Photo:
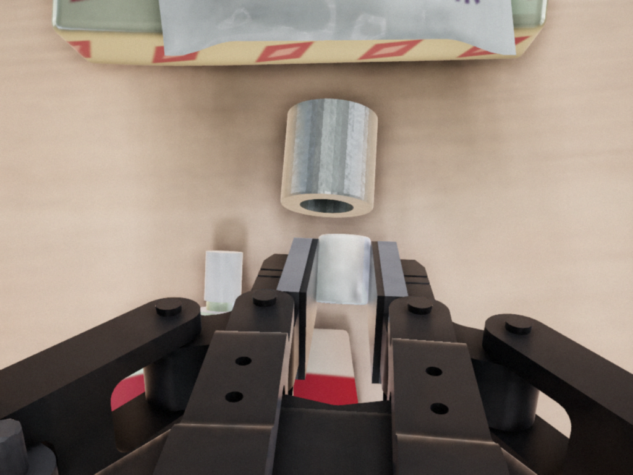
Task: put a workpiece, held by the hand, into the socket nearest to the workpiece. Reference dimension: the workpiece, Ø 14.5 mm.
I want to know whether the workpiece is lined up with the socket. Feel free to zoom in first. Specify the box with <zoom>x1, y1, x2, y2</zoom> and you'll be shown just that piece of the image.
<zoom>270, 170, 460, 360</zoom>
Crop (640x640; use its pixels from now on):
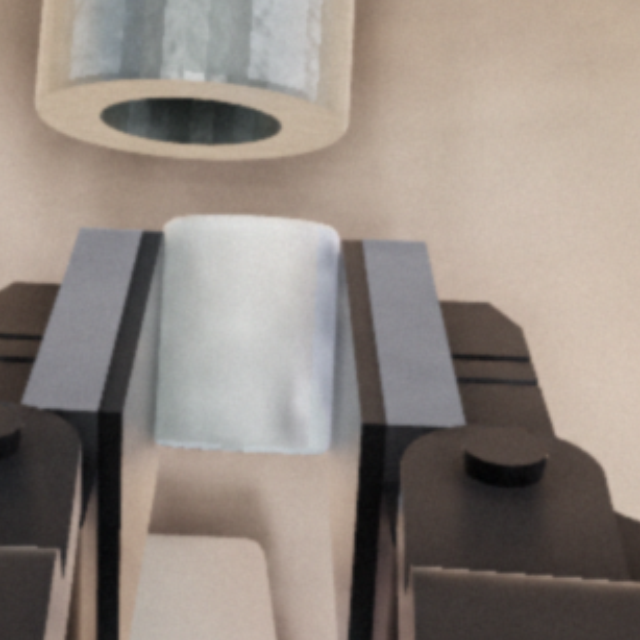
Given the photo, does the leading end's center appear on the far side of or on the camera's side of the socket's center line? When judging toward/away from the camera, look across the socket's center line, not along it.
camera's side
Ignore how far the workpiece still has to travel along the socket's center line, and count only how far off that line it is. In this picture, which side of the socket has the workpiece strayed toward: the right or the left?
It has strayed toward the right.
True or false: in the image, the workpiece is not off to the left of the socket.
True
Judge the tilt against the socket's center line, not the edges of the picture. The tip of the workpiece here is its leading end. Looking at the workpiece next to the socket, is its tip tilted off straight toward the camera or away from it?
Its tip is tilted off toward the camera.
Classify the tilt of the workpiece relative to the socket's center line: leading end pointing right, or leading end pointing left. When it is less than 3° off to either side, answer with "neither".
neither
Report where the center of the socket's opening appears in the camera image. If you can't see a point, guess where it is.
[190, 122]
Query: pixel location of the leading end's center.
[251, 223]
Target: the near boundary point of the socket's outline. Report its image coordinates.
[190, 97]
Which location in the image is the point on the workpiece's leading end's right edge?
[340, 227]
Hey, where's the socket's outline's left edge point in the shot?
[99, 116]
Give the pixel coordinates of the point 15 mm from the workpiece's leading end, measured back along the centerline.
[242, 405]
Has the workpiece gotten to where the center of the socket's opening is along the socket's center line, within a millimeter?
no
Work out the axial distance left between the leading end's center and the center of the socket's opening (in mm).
9 mm
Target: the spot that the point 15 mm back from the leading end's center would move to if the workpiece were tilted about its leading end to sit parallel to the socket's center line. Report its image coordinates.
[240, 404]
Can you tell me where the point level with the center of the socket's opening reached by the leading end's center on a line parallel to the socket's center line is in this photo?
[258, 117]
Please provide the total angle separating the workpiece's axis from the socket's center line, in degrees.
6.2°
